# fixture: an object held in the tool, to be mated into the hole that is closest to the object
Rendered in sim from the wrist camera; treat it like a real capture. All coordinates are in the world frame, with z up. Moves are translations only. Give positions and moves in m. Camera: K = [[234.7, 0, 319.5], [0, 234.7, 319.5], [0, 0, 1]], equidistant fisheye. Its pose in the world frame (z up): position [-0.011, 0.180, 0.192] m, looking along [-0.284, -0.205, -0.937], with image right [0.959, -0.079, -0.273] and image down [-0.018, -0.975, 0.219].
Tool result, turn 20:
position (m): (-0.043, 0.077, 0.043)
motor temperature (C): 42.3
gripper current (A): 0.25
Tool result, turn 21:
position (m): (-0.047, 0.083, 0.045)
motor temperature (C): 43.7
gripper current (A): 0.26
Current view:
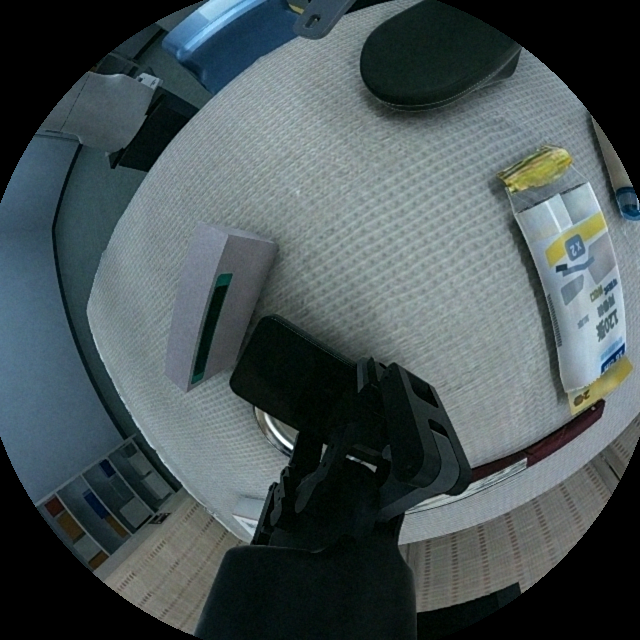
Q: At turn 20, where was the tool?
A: (-0.043, 0.077, 0.043)
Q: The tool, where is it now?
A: (-0.047, 0.083, 0.045)
